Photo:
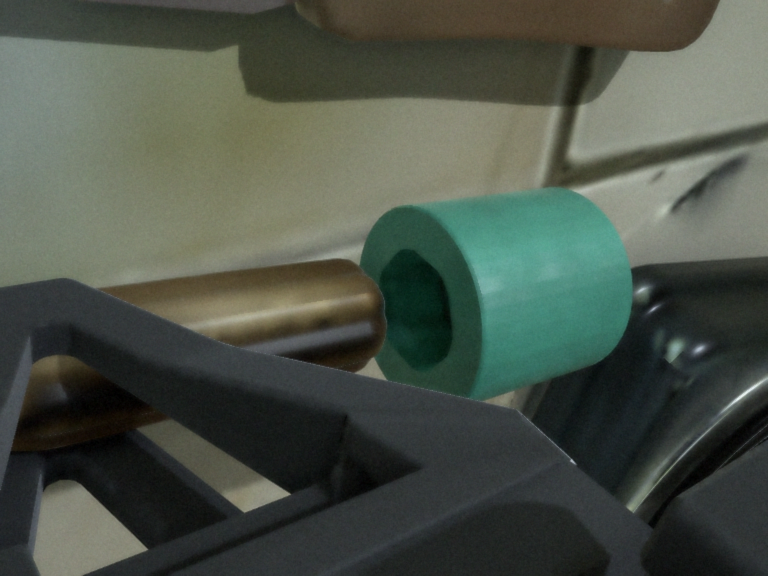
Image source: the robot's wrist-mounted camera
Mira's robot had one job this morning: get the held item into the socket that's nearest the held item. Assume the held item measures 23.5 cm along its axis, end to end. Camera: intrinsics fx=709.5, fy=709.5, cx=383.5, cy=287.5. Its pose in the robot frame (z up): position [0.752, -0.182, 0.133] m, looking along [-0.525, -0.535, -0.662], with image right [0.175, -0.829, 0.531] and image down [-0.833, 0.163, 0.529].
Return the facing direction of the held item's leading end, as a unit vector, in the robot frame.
[0.00, -1.00, 0.04]

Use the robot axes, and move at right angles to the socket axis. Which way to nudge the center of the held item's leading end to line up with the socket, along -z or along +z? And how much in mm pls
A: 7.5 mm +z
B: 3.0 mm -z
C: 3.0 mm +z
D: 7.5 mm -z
C

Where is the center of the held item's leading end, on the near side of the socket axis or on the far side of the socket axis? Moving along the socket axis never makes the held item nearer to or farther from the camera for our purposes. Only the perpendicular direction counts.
Far side

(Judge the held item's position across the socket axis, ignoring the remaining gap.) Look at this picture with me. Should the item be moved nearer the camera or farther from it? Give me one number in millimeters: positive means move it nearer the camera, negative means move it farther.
+2.4 mm

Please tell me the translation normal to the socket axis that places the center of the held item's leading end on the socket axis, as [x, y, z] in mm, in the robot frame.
[0.2, 0.0, 3.0]

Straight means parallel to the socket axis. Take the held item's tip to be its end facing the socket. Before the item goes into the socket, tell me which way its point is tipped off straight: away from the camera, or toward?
Toward

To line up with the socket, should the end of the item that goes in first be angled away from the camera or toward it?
away

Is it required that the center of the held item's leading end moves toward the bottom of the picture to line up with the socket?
Yes

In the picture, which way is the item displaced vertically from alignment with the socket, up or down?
Up
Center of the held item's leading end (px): (374, 310)
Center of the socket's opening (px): (413, 310)
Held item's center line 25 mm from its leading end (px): (254, 332)
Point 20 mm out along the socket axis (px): (325, 330)
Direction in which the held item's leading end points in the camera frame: [0.85, -0.14, 0.51]

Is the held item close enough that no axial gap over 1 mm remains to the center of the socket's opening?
No
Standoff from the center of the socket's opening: 7.4 mm
